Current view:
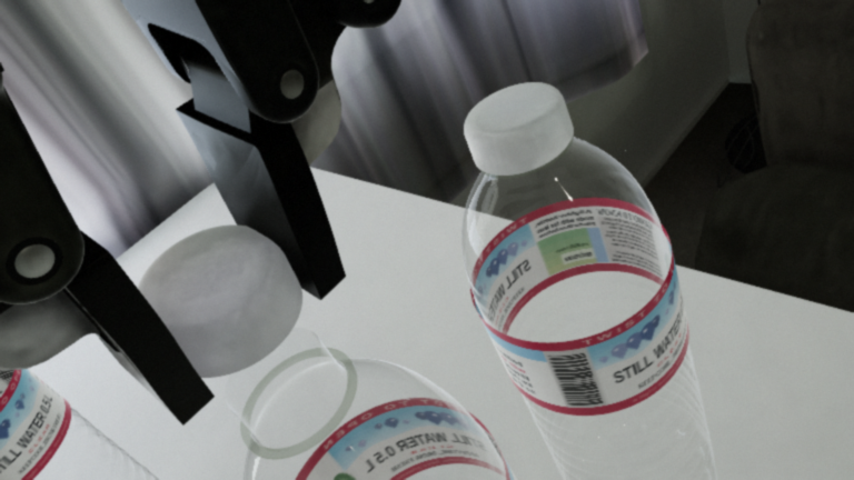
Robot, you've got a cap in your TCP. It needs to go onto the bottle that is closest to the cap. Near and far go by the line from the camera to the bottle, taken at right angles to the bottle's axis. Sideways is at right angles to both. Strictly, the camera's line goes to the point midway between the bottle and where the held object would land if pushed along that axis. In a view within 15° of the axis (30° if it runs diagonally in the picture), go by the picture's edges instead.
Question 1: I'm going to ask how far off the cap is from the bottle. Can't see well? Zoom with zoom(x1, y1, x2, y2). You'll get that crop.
zoom(120, 170, 430, 480)
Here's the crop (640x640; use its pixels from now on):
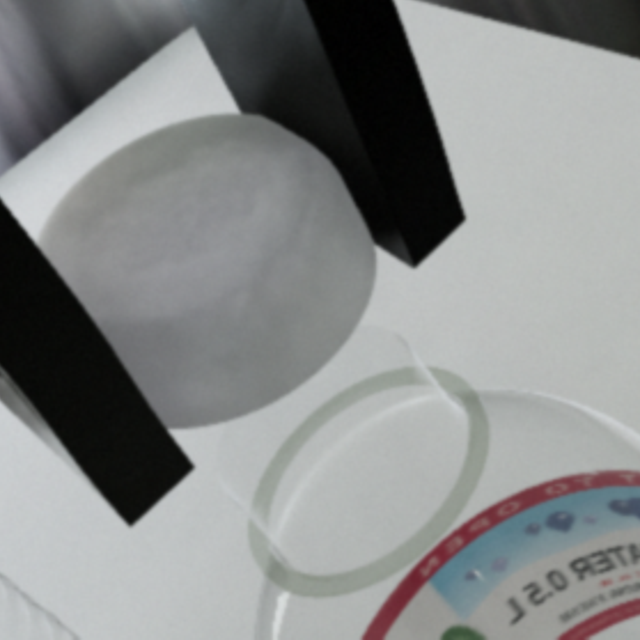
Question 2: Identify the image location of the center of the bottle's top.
[315, 412]
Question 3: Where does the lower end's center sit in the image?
[229, 300]
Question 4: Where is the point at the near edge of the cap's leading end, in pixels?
[300, 391]
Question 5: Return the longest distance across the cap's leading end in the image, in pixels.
323 px
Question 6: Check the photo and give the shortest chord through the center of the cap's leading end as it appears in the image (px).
214 px
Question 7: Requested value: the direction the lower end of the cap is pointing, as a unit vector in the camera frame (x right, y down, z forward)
[0.16, 0.70, 0.70]
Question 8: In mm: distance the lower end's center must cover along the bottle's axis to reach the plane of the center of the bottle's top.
16.6 mm
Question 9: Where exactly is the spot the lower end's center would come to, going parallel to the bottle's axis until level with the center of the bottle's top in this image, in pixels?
[320, 409]
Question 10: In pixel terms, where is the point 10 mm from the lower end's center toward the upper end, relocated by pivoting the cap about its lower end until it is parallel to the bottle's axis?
[166, 225]
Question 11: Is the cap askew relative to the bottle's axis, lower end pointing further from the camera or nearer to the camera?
Further
